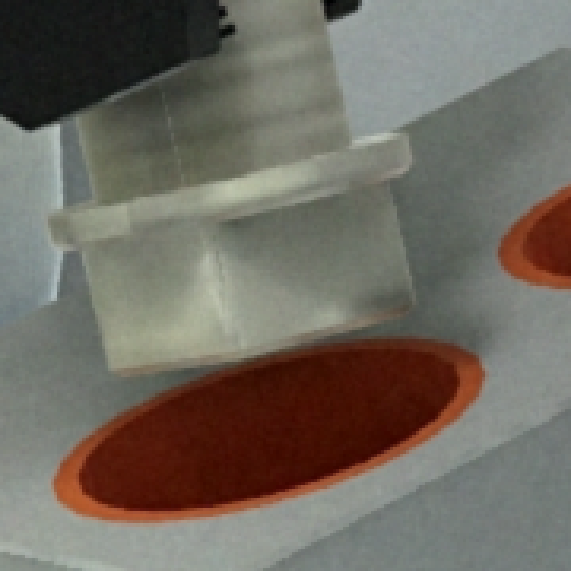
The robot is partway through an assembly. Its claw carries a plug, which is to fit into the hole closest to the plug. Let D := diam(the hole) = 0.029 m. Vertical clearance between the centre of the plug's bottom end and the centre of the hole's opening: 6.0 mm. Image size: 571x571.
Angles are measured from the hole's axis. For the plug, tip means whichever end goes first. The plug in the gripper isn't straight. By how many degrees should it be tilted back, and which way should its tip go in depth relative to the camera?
15°, tip away from the camera

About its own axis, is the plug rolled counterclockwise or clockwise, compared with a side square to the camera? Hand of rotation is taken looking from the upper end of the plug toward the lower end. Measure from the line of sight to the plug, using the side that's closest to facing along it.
counterclockwise

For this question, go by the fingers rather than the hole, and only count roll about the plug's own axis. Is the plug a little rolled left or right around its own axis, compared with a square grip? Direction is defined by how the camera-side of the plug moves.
left

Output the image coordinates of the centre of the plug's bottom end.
(264, 346)

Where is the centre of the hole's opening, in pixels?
(268, 428)

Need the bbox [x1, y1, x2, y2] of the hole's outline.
[77, 348, 460, 511]

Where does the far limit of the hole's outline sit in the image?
(251, 369)

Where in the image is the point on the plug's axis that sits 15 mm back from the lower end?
(218, 148)

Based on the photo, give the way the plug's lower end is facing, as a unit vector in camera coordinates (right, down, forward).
[0.23, 0.97, 0.03]

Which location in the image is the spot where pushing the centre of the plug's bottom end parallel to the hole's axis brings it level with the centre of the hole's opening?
(285, 420)
